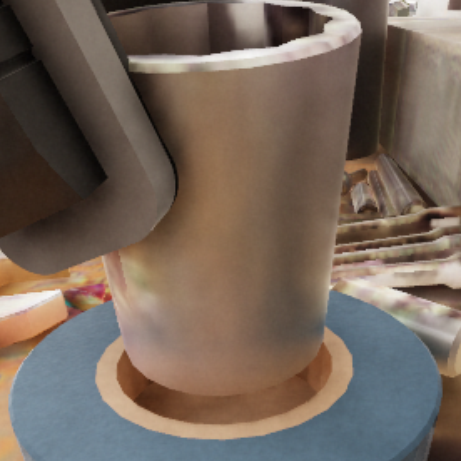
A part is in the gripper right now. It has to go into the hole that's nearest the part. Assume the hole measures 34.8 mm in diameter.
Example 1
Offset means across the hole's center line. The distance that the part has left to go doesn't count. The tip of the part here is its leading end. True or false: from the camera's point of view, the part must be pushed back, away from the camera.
False

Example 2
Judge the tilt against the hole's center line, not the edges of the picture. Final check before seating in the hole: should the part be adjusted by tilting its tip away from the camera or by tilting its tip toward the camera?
It should be adjusted by tilting its tip 7° toward the camera.

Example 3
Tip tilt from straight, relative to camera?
7° away from the camera.
